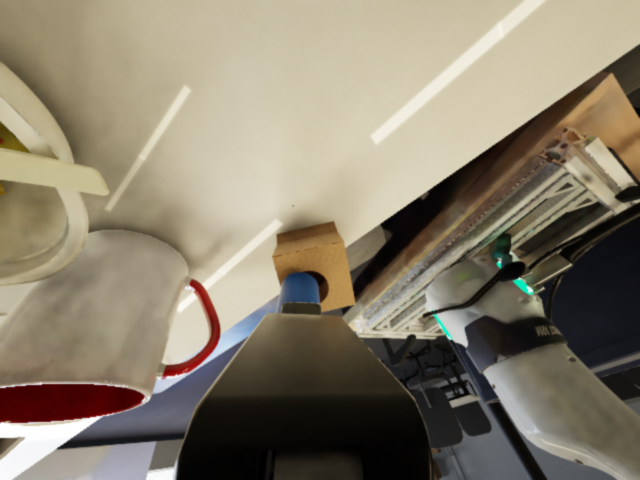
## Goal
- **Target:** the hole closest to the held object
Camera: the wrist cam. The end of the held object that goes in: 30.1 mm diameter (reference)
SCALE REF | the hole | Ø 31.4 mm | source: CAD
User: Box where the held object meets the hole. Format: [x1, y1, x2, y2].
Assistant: [230, 240, 350, 360]
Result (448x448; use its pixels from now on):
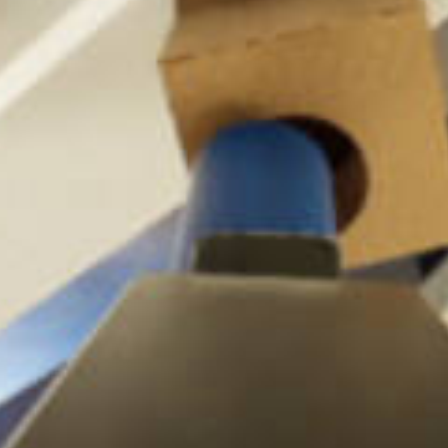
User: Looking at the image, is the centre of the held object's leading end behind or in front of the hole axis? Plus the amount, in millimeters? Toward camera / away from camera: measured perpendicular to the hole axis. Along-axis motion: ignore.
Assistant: In front, 0.8 mm
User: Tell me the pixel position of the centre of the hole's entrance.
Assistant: (297, 182)
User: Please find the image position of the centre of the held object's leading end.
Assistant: (261, 182)
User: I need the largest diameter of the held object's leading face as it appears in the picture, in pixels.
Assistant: 140 px
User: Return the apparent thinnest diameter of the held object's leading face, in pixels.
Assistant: 122 px
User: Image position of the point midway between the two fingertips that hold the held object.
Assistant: (265, 337)
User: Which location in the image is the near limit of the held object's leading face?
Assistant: (259, 119)
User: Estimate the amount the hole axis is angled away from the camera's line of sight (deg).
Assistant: 27°
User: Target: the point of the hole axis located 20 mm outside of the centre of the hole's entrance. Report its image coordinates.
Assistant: (300, 231)
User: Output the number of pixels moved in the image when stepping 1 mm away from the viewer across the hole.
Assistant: 4.2
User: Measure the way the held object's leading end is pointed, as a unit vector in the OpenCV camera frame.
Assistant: [-0.05, -0.32, 0.95]
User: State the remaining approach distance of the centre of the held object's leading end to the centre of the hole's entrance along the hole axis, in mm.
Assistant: 1.1 mm
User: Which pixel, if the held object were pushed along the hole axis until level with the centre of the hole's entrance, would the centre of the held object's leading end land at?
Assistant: (261, 180)
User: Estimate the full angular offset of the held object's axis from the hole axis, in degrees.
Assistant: 4°
